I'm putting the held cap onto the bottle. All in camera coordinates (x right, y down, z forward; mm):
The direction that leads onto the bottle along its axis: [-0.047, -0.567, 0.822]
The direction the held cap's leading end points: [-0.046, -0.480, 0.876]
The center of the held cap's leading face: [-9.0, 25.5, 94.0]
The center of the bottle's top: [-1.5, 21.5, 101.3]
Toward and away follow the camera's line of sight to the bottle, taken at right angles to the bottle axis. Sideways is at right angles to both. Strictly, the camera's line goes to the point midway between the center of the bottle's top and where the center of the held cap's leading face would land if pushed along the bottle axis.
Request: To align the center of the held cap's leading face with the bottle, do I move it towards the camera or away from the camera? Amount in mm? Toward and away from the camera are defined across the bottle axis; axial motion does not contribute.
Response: 0.6 mm away
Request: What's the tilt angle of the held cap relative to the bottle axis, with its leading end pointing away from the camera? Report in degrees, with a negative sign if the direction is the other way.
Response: 5.9
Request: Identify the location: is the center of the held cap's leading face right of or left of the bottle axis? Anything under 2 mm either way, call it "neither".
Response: Left
